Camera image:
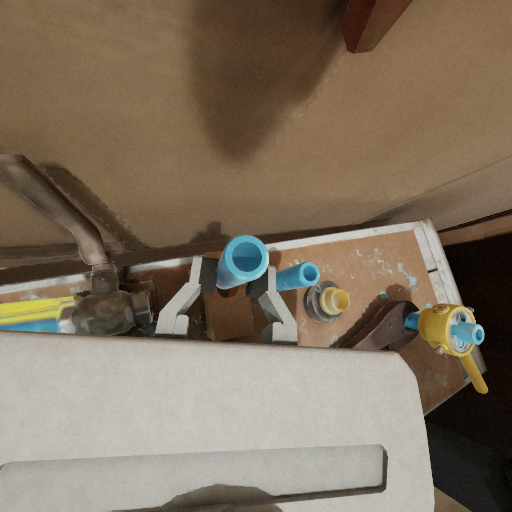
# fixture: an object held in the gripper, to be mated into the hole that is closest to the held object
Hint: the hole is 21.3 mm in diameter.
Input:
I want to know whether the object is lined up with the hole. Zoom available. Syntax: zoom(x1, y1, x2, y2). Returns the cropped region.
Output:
zoom(170, 250, 270, 350)
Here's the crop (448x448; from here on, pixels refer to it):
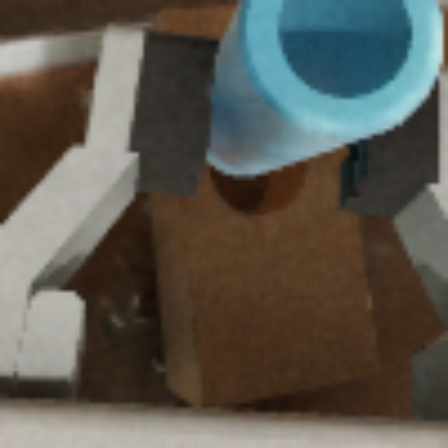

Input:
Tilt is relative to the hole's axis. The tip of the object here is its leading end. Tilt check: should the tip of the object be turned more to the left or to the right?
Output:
left

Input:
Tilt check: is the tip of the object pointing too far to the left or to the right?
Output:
right

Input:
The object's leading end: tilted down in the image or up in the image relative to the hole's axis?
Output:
up

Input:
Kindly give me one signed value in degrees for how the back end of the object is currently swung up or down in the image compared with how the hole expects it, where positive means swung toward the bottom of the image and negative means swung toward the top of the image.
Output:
+3°

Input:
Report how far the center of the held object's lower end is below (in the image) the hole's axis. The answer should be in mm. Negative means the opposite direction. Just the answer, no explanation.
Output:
-5.6

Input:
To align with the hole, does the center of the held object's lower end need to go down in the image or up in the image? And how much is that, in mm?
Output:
down, 5.6 mm

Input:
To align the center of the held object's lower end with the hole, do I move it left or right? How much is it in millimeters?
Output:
right, 8.8 mm

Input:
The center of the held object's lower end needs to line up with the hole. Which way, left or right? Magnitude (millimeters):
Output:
right, 8.8 mm

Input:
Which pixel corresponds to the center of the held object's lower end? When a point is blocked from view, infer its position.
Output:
(245, 121)

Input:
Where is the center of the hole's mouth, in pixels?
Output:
(259, 164)

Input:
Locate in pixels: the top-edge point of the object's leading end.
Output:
(247, 67)

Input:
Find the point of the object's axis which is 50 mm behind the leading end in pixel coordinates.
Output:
(280, 89)

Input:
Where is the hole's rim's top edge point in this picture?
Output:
(260, 114)

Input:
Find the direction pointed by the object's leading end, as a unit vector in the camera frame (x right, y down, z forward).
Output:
[-0.23, 0.18, 0.96]

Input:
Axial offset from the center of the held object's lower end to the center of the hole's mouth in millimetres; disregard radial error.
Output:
Hard to tell from this far: about 5 to 28 mm. A closer look would settle it.

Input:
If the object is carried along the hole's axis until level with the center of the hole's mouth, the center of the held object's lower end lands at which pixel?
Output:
(219, 135)

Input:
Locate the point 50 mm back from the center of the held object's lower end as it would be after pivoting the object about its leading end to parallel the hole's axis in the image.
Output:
(326, 75)
